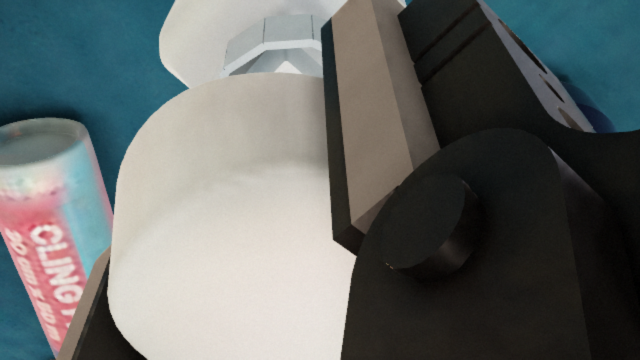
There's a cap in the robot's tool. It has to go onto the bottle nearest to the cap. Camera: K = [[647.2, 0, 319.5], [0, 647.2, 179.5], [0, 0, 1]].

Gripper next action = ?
Tilt the cap's back end 6.5 degrees left and 6.8 degrees to the near side, pivoting on its leading end. Move the cap 3 mm right and 15 mm to the far side. Then guide it straight on.
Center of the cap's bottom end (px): (275, 201)
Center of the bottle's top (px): (295, 122)
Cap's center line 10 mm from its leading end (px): (284, 269)
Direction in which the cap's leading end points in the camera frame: [-0.14, -0.68, 0.72]
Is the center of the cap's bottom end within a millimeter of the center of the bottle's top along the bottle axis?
No
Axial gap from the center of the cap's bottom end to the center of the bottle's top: 42 mm
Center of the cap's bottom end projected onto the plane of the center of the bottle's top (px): (280, 46)
